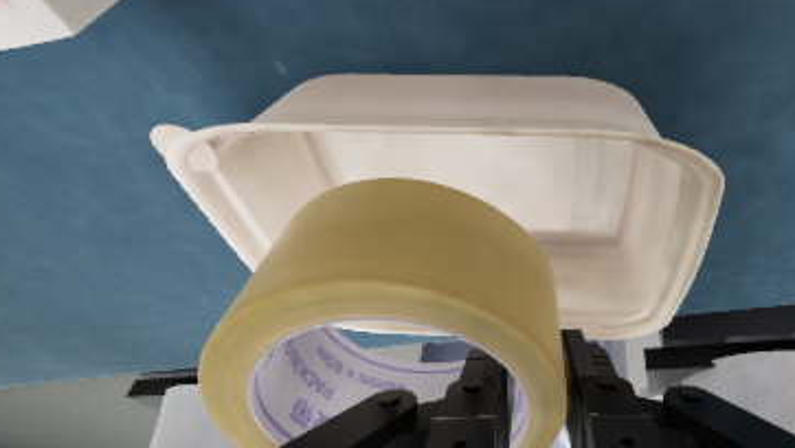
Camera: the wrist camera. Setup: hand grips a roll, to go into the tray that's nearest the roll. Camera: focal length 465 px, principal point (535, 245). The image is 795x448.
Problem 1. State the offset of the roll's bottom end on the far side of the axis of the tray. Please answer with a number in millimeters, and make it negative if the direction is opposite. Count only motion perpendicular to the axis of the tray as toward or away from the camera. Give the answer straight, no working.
-0.4
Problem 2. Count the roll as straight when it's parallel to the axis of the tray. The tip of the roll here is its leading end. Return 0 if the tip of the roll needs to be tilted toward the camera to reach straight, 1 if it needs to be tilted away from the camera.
0
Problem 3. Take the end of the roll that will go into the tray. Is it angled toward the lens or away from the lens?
Away from the lens
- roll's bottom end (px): (419, 296)
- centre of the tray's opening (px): (462, 260)
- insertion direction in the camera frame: [0.05, -0.78, 0.62]
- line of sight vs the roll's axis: 43.7°
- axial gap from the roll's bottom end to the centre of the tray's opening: 20.0 mm
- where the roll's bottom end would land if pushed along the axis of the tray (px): (430, 253)
